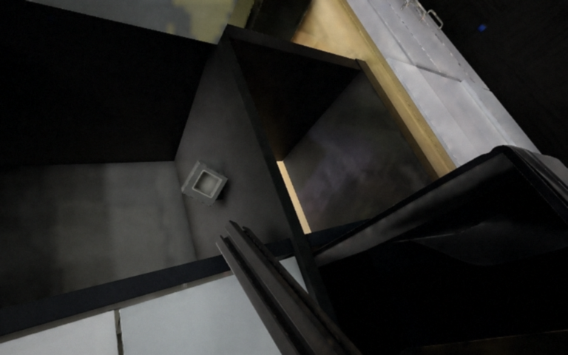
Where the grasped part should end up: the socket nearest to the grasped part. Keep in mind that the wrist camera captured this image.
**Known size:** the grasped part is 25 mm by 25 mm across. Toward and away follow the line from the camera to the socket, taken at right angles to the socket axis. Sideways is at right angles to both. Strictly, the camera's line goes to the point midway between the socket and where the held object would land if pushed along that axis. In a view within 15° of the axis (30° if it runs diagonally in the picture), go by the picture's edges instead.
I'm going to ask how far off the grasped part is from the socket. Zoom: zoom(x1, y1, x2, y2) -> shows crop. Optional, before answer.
zoom(130, 130, 290, 290)
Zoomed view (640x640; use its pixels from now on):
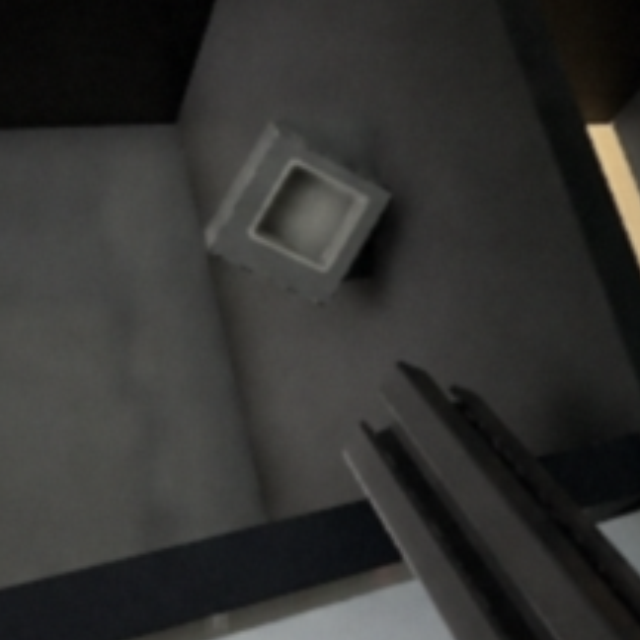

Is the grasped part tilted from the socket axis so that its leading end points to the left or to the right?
Left

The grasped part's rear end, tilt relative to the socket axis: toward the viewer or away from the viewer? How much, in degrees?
Away, 7°

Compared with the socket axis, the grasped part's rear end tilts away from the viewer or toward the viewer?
Away

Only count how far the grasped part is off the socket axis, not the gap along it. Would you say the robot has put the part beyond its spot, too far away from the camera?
Yes

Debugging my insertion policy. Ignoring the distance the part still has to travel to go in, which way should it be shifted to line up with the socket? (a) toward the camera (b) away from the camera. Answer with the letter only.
a

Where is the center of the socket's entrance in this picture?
(309, 216)

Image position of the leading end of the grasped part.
(413, 424)

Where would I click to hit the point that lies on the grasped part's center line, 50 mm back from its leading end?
(498, 539)

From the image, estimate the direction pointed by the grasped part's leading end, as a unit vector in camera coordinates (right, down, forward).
[-0.49, -0.27, 0.83]

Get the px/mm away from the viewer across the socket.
2.7

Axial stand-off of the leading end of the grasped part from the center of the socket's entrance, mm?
Unclear when looking along the axis: about 145 to 187 mm. A look from the side would help.

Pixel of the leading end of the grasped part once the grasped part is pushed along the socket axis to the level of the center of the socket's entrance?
(321, 247)

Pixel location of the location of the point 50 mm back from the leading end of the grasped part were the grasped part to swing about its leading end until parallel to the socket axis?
(467, 529)
